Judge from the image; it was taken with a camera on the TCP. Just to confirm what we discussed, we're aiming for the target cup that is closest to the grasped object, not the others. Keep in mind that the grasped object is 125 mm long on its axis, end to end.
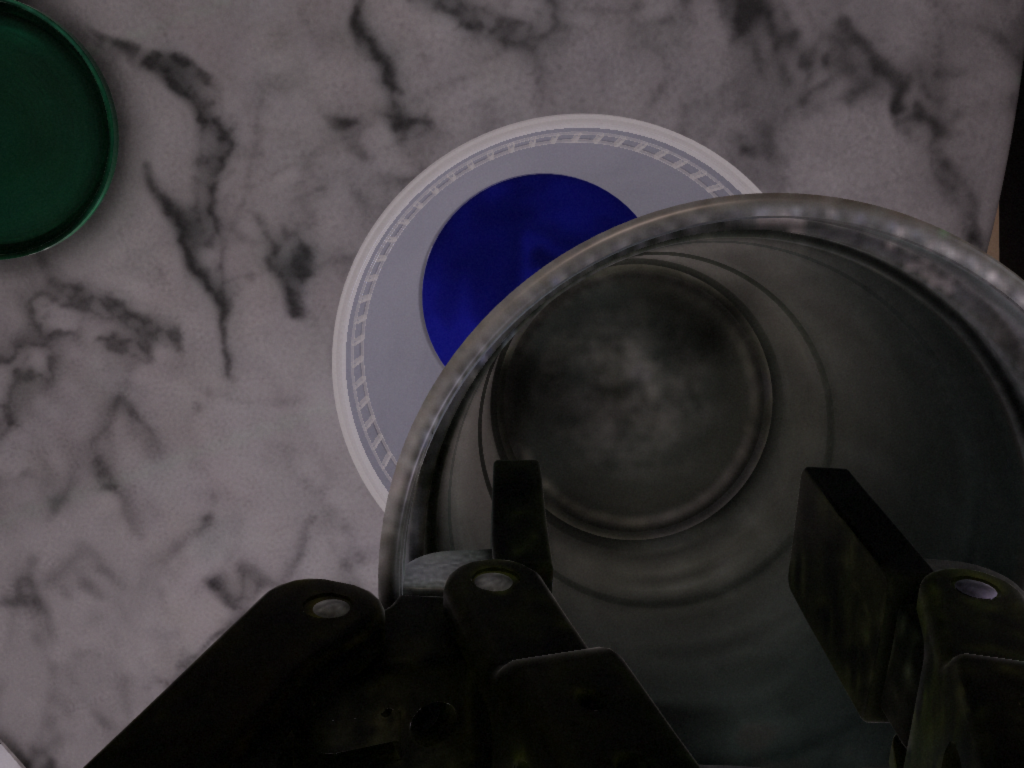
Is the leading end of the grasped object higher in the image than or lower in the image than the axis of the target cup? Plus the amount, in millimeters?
7.7 mm lower
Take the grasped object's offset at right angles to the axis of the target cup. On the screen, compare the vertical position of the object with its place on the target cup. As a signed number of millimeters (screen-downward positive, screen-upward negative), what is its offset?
+7.7 mm
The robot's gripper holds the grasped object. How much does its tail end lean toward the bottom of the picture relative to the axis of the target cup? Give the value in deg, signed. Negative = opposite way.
-1
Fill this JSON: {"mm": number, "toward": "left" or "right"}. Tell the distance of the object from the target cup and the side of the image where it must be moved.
{"mm": 12.4, "toward": "left"}
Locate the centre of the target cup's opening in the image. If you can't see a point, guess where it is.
[581, 369]
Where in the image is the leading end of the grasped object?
[633, 401]
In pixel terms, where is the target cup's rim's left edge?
[341, 371]
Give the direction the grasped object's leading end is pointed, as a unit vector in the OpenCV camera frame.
[-0.03, -0.18, 0.98]
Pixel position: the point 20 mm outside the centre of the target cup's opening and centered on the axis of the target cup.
[590, 386]
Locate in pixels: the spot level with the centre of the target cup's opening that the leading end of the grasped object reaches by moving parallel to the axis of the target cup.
[633, 400]
